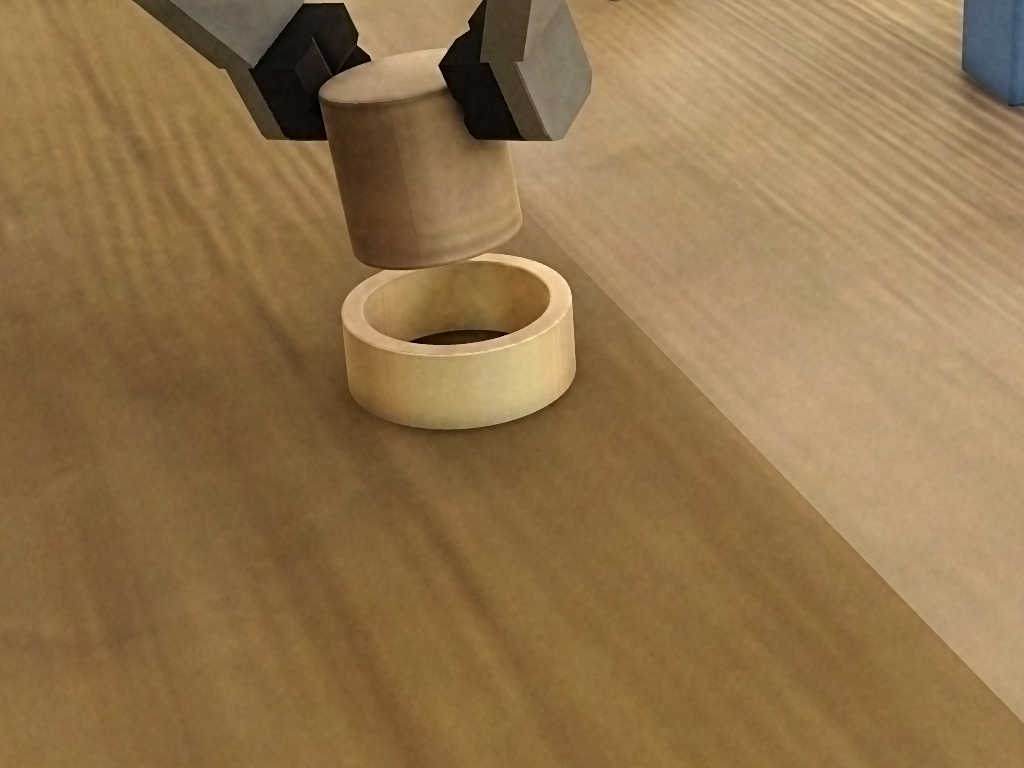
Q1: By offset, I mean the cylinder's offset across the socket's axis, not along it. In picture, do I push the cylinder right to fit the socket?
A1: Yes

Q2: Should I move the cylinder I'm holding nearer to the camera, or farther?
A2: I should move it farther.

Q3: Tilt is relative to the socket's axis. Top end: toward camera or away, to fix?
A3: toward

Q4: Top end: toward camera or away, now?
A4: away

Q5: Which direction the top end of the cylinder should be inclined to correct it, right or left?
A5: It should be inclined to the right.

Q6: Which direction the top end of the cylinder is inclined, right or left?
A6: It is inclined to the left.

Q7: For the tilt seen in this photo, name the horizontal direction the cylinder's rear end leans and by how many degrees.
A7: Left, 6°
